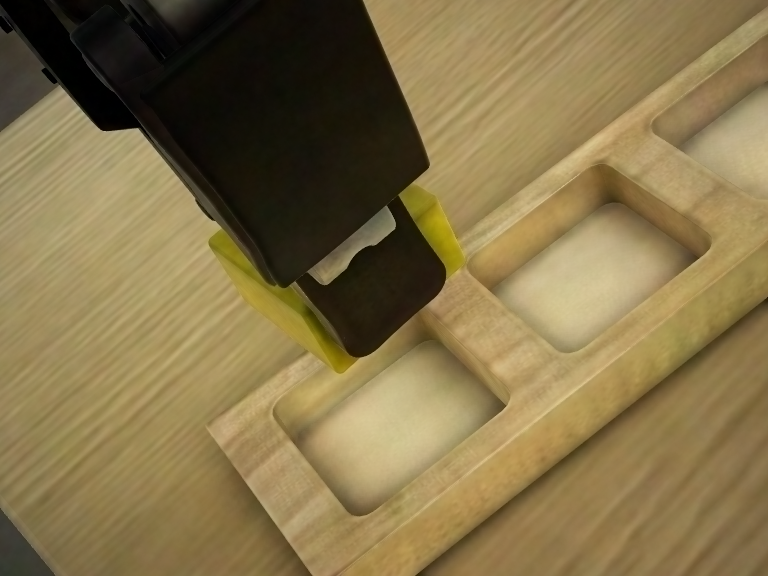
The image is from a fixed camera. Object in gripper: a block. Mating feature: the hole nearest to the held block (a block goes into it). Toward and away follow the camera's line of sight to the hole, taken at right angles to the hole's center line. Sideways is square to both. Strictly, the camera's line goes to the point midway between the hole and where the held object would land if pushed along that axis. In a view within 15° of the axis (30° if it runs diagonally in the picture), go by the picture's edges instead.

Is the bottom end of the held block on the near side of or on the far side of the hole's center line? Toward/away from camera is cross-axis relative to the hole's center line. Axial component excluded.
near side
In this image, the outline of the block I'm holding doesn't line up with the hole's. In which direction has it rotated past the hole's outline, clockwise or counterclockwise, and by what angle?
Counterclockwise, 8°.
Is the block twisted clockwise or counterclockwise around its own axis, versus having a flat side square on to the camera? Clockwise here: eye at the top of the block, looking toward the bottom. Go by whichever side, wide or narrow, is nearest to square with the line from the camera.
counterclockwise
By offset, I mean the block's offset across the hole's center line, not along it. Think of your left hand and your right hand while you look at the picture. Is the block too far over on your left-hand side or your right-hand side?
It's too far over on the right-hand side.
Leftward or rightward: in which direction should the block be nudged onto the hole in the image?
Leftward
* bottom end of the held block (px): (354, 283)
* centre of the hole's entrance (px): (387, 403)
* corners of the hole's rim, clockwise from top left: (265, 407), (414, 297), (520, 399), (356, 523)
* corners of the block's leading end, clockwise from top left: (244, 302), (365, 198), (469, 262), (341, 378)
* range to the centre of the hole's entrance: 28.5 cm
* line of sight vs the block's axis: 48 degrees
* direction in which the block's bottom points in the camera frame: [0.35, 0.65, 0.68]
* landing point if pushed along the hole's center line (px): (419, 399)
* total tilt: 1 degree
